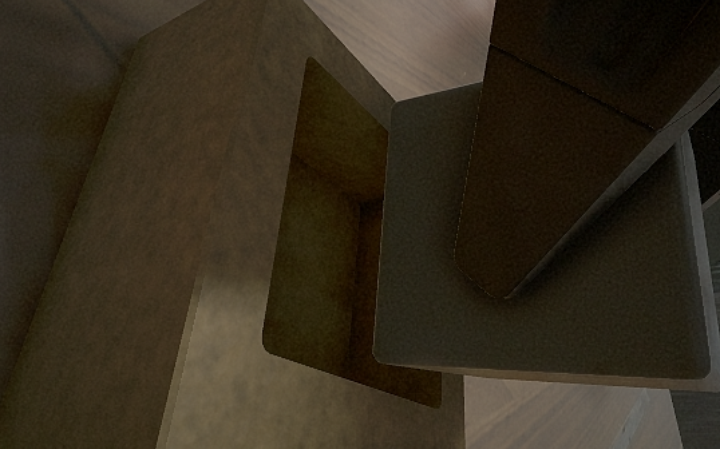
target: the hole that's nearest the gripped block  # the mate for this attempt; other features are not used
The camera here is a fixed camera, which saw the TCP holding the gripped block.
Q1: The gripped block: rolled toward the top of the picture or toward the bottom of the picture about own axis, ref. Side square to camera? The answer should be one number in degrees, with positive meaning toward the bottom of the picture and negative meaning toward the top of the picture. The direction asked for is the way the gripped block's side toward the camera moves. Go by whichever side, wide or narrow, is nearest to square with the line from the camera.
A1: -15
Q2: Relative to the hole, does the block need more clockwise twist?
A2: Yes.
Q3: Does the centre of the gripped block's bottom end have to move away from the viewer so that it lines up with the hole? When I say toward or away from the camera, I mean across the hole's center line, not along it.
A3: No
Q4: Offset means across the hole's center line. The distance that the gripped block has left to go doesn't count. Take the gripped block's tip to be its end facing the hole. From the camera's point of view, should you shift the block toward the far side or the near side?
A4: The near side
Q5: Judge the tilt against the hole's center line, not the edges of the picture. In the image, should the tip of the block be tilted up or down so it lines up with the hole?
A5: down
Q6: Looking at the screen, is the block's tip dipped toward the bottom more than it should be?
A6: No
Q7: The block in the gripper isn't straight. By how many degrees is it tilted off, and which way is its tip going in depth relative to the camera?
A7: 2°, tip away from the camera
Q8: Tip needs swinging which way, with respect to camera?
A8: Toward the camera.
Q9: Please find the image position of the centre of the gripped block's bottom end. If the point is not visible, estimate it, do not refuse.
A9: (439, 251)
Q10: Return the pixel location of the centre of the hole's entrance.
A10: (378, 241)
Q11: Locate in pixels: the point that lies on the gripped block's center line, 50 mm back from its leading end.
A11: (679, 234)
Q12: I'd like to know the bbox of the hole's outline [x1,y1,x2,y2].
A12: [259, 51, 441, 410]
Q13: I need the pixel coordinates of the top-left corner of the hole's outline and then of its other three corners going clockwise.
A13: (307, 51), (440, 183), (441, 410), (259, 350)
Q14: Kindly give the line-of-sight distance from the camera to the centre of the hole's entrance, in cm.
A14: 11.4 cm
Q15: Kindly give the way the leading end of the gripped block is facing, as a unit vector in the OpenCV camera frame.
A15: [-0.84, 0.13, 0.52]
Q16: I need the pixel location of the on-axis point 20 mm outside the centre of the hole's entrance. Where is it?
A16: (467, 222)
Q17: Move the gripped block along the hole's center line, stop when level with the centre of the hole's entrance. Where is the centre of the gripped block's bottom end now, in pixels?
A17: (425, 253)
